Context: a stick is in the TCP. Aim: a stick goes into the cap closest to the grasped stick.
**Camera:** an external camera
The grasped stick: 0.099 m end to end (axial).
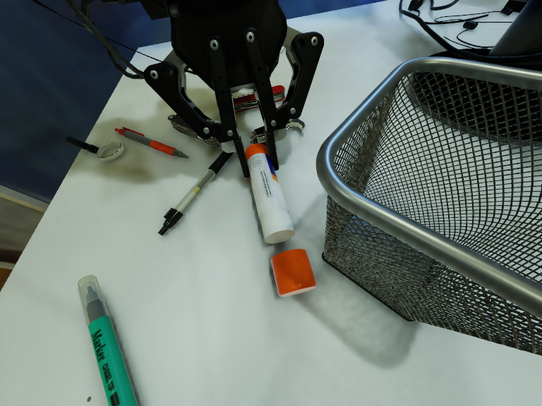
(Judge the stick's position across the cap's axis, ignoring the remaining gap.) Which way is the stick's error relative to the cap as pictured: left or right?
Left
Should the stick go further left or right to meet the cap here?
right
